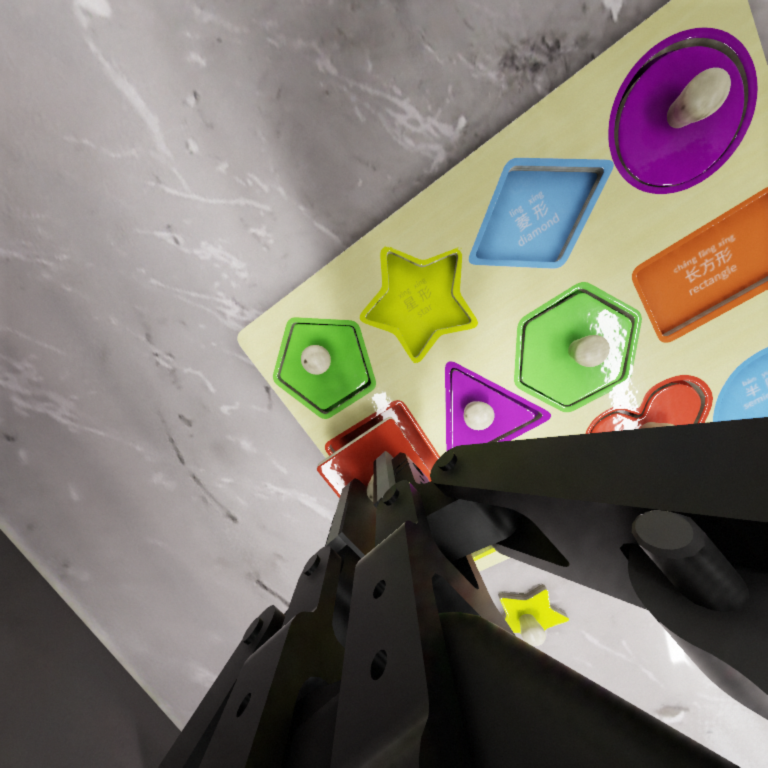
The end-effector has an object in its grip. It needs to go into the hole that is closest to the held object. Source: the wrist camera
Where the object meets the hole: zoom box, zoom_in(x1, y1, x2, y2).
zoom_in(290, 340, 510, 560)
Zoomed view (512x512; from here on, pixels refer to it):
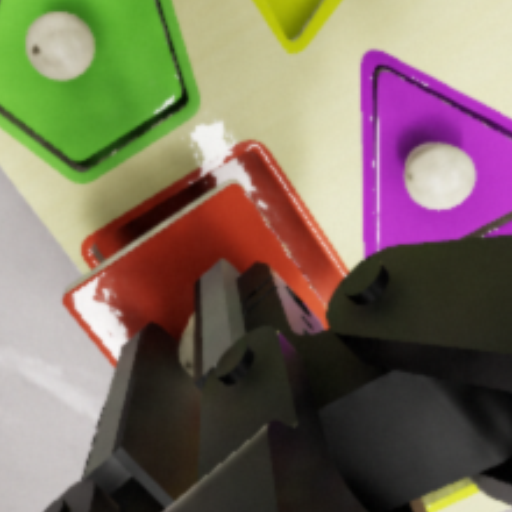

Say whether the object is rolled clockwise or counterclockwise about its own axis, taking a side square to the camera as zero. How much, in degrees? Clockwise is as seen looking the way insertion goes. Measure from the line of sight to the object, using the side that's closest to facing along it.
counterclockwise, 25 deg

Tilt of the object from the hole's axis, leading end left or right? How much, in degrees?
left, 9 deg

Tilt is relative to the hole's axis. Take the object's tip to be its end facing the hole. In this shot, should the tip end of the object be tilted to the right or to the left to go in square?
It should be tilted to the right.

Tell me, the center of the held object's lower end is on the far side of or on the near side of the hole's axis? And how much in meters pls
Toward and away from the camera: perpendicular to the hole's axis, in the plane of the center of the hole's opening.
far side, 0.0013 m

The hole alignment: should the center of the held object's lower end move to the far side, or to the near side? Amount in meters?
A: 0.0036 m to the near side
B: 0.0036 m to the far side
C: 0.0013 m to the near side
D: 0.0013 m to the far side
C

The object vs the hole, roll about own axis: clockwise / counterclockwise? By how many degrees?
0 deg

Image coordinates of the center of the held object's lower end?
(205, 309)

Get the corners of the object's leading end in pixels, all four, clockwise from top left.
(59, 290), (235, 173), (340, 326), (177, 433)

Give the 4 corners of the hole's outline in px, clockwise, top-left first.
(85, 247), (253, 145), (361, 307), (196, 395)

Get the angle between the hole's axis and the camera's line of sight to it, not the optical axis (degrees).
30 deg

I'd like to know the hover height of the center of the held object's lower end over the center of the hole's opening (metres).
0.0110 m

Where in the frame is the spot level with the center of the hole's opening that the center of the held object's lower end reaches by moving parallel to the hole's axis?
(209, 280)
